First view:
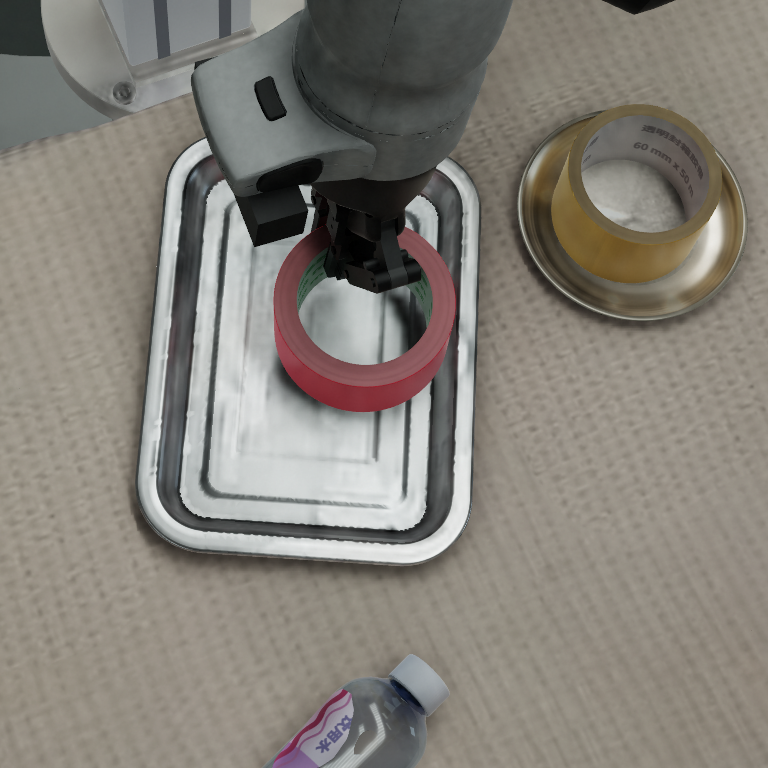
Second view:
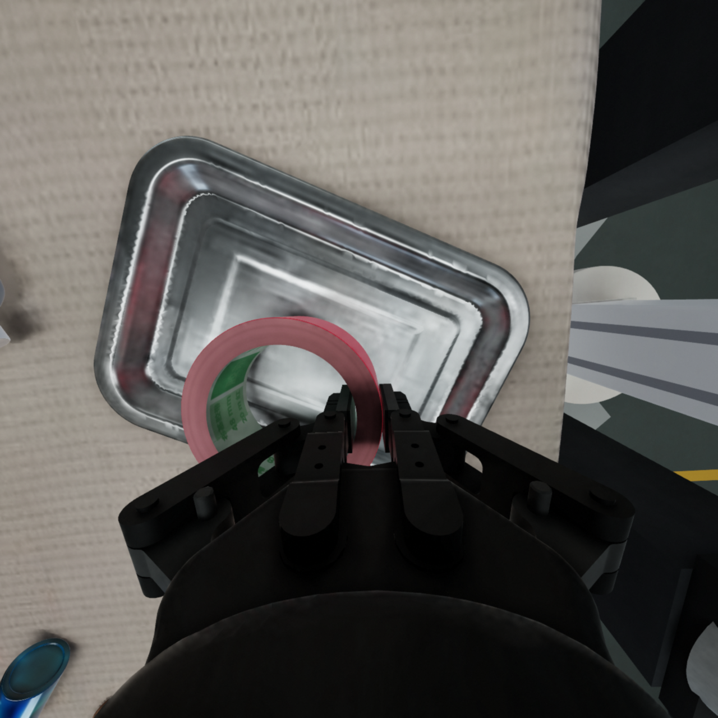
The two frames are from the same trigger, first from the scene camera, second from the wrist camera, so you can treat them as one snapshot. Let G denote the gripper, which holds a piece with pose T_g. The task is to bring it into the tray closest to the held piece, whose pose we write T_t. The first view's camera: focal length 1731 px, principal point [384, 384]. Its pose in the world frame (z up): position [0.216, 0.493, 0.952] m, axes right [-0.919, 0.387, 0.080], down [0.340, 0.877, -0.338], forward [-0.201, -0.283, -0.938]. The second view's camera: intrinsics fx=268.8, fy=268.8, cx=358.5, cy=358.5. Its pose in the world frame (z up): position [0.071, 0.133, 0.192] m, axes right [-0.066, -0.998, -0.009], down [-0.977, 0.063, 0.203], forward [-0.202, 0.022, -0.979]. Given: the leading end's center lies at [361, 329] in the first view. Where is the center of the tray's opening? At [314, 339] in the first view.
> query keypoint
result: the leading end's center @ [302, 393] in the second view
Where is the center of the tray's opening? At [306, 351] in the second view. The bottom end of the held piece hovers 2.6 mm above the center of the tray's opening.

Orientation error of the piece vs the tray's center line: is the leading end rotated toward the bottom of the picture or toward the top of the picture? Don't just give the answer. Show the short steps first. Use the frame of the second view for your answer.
Leading end at [302, 393]
30 mm back along its center line: [290, 408]
If it were straight, that would be at [290, 410]
The difference has a component of 1.7 px toward the top of the picture
At about 1.69 px/mm, that's 1.7 / 1.69 = 1.0 mm
Its back end leans asin(1.0 / 30) = 2° that way, so its leading end points toward the bottom of the picture
So: Down

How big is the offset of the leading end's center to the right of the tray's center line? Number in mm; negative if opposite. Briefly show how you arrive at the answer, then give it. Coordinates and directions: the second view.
Leading end at [302, 393], tray at [306, 351]
Gap along the axis ≈ 2.6 mm
Pushed straight in, it lands at [303, 391]
Its miss has a component of 4.7 px left
Scale that way ≈ 1.5 px/mm
Offset = 4.7 / 1.5 = 3.1 mm
So: -3.1

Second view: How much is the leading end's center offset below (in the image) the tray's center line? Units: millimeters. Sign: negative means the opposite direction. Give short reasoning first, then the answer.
Leading end at [302, 393], tray at [306, 351]
Gap along the axis ≈ 2.6 mm
Pushed straight in, it lands at [303, 391]
Its miss has a component of 40.0 px toward the bottom of the picture
Scale that way ≈ 1.46 px/mm
Offset = 40.0 / 1.46 = 27.4 mm
So: +27.4

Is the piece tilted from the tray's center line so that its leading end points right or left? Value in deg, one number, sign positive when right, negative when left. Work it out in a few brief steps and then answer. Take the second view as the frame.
Leading end at [302, 393]
30 mm back along its center line: [290, 408]
If it were straight, that would be at [290, 410]
The difference has a component of 0.7 px left
At about 1.79 px/mm, that's 0.7 / 1.79 = 0.4 mm
Its back end leans asin(0.4 / 30) = 1° that way, so its leading end points right
So: +1
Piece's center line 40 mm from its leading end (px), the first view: [364, 304]
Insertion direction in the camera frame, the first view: [-0.08, 0.34, 0.94]
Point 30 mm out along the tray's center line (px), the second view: [295, 361]
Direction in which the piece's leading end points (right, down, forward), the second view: [0.02, -0.17, 0.99]
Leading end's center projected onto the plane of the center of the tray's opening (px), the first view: [361, 330]
